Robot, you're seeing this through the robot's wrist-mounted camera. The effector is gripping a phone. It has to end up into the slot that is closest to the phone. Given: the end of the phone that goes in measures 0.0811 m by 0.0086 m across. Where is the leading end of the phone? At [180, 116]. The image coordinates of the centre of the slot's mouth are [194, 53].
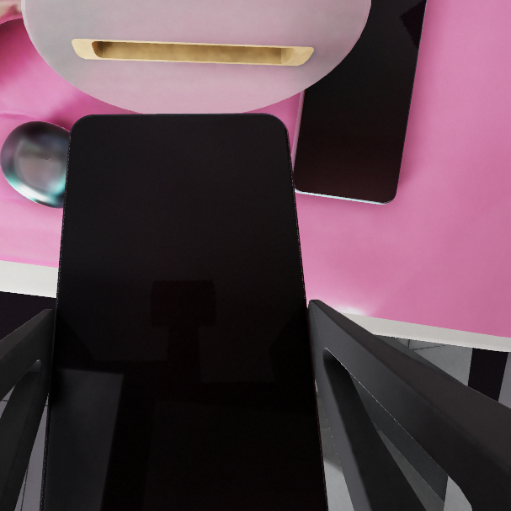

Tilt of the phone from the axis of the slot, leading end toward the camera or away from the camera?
away
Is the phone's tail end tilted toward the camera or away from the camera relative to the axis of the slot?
toward
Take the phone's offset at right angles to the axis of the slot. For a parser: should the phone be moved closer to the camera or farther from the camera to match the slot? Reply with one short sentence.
It should be moved farther from the camera.
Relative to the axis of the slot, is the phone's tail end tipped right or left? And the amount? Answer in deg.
0°
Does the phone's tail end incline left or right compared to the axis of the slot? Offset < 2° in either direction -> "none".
none
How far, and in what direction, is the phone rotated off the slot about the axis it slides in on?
3 degrees counterclockwise
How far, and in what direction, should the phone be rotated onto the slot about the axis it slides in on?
3 degrees clockwise
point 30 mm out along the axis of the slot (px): [195, 120]
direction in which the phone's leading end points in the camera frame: [-0.02, -0.97, 0.26]
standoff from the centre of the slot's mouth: 3.2 cm
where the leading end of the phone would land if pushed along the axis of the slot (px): [179, 41]
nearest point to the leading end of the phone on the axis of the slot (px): [195, 124]
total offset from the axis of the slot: 1.0 cm
